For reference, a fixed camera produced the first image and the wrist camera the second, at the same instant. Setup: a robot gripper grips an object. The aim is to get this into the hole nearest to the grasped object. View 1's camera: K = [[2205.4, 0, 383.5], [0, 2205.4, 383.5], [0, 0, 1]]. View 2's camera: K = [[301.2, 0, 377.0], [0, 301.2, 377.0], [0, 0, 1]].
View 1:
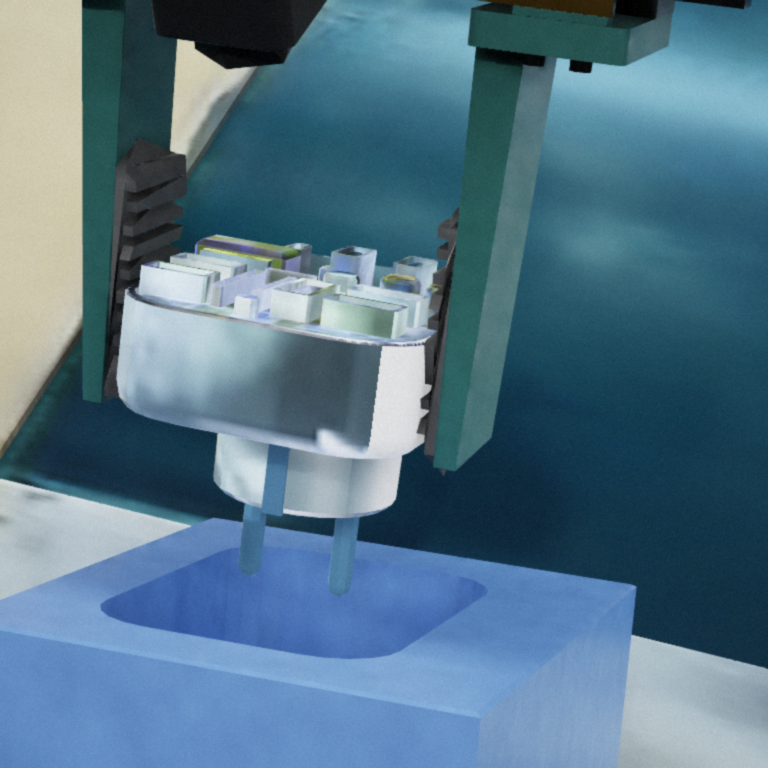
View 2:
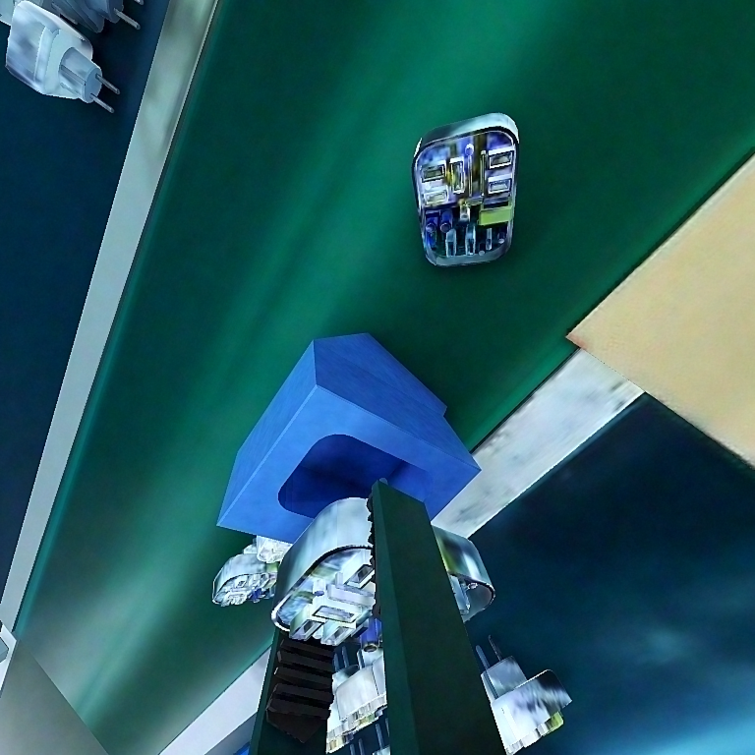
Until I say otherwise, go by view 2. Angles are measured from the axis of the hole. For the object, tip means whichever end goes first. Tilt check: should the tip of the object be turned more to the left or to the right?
left
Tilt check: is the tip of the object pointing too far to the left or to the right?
right
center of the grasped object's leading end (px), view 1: [292, 584]
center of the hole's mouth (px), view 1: [303, 597]
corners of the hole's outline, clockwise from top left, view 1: [73, 613], [246, 540], [504, 582], [375, 667]
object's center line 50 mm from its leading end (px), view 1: [322, 338]
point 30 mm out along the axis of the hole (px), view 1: [316, 445]
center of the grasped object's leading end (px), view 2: [372, 489]
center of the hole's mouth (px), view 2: [361, 491]
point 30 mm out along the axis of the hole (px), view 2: [371, 539]
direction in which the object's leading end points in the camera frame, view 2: [-0.12, -0.46, 0.88]
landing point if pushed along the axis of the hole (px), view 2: [372, 488]
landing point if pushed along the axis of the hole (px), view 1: [292, 588]
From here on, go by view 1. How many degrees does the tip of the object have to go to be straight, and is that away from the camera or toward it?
5°, toward the camera
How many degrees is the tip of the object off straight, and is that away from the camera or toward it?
5°, away from the camera
